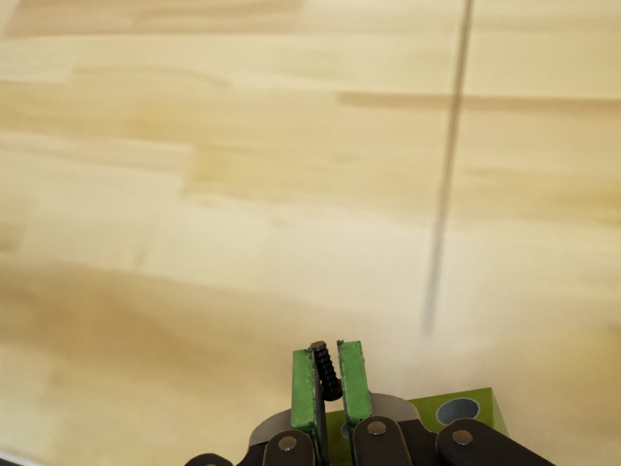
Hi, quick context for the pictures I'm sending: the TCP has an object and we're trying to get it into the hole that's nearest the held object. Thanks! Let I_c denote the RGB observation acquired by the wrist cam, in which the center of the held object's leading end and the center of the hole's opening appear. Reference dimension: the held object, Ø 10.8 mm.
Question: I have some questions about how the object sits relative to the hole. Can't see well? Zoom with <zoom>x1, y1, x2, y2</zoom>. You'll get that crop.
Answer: <zoom>270, 320, 400, 450</zoom>
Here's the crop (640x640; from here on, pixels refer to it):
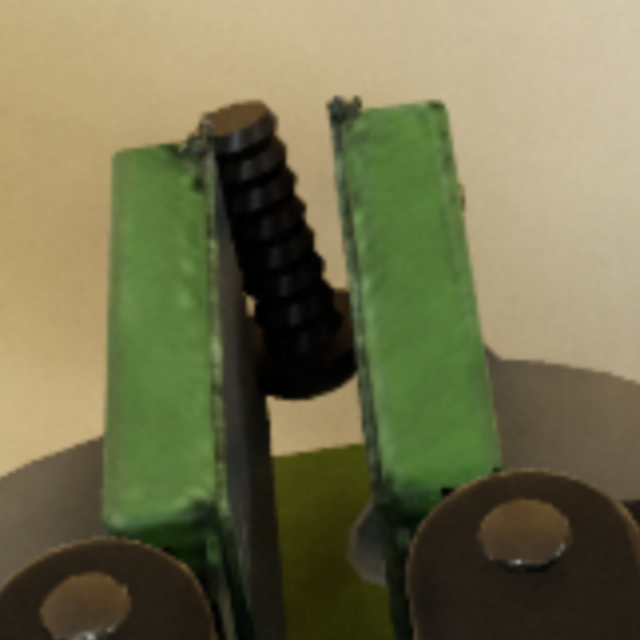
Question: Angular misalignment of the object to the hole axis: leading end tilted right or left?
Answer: left
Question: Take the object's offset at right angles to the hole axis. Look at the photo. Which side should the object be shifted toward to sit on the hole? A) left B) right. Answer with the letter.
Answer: B
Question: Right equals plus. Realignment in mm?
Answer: 4.0 mm
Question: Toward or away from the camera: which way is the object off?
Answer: Away from the camera
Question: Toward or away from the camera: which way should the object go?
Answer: Toward the camera
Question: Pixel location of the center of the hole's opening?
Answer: (441, 517)
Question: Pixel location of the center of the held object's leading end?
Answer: (317, 376)
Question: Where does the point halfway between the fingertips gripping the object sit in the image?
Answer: (293, 256)
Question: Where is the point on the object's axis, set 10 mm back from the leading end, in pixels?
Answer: (273, 245)
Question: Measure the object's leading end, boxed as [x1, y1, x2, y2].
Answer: [253, 338, 382, 416]
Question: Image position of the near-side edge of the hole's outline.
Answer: (464, 568)
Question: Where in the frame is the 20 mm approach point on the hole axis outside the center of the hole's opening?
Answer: (334, 262)
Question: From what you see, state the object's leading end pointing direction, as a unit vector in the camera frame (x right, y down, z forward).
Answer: [0.31, 0.94, 0.14]
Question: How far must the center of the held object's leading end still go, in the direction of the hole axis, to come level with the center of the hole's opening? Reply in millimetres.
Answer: 11.5 mm
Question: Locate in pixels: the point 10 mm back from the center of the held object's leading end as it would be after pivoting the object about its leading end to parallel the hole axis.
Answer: (263, 249)
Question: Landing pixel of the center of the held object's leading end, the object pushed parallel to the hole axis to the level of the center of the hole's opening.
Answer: (378, 520)
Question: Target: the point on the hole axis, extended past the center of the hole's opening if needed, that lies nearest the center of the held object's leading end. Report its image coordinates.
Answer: (380, 372)
